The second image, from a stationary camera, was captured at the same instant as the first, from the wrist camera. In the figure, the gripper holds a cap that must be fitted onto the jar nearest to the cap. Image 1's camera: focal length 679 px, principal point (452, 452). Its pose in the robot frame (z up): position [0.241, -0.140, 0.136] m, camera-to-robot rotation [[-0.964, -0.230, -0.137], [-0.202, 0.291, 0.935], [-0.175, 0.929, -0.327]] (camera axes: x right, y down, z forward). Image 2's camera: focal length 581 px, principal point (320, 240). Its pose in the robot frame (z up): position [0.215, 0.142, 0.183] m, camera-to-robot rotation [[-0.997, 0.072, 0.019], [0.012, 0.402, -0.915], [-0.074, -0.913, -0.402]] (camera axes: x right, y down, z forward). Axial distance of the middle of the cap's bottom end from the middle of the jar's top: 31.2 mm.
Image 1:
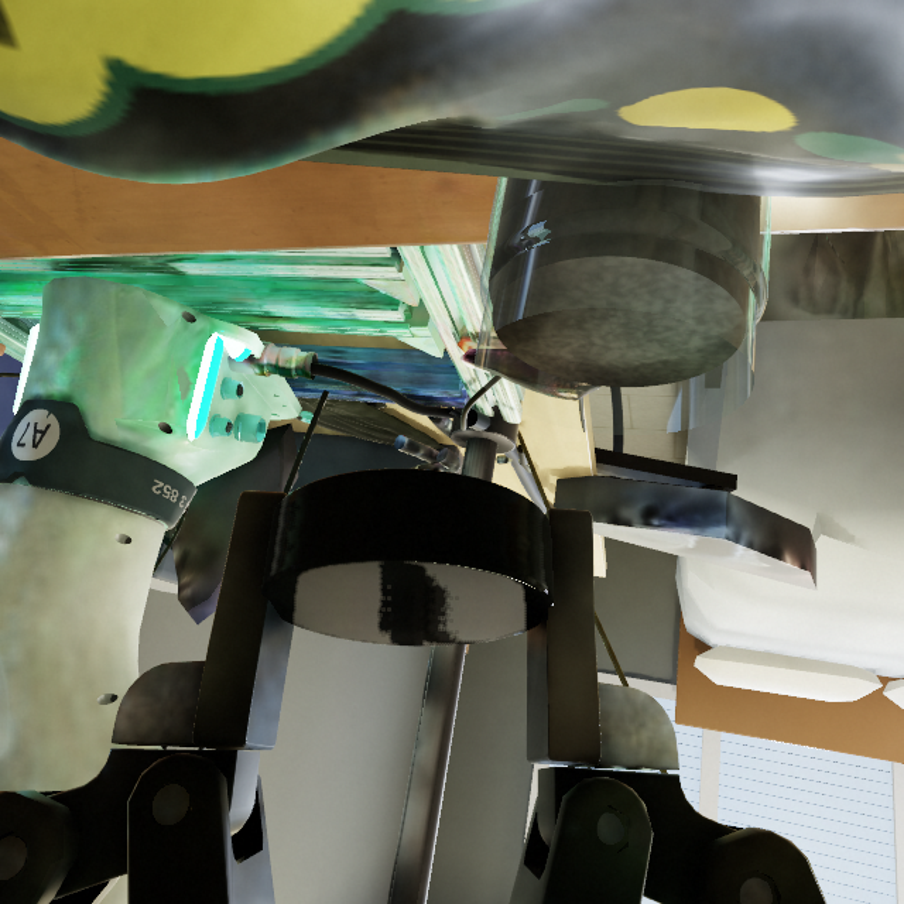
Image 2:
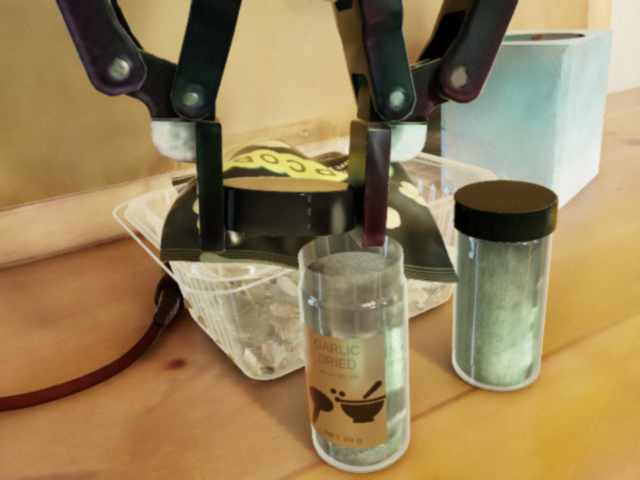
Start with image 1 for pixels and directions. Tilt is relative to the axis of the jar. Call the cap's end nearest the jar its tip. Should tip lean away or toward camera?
toward
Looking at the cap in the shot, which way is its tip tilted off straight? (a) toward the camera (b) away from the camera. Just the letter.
b
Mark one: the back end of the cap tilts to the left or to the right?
right
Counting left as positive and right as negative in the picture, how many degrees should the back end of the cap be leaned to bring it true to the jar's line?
9.0°
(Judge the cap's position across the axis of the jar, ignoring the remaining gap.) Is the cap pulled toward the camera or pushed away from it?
pushed
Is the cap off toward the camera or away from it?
away
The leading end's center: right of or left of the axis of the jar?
Left
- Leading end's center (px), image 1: (412, 532)
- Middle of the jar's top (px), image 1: (612, 332)
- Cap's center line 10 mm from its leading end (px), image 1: (409, 592)
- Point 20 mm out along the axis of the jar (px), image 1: (598, 456)
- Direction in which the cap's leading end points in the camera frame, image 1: [0.02, -0.87, 0.50]
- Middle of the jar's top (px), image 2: (351, 272)
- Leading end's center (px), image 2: (286, 223)
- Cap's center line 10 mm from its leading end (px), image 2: (286, 192)
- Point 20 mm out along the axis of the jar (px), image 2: (348, 223)
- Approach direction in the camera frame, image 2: [0.07, 0.91, 0.40]
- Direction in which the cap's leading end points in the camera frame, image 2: [-0.04, 0.98, 0.20]
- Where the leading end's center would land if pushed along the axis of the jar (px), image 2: (294, 307)
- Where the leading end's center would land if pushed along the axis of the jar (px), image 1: (446, 363)
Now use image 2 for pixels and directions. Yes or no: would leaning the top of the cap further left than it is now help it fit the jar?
yes
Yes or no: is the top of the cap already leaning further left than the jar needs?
no
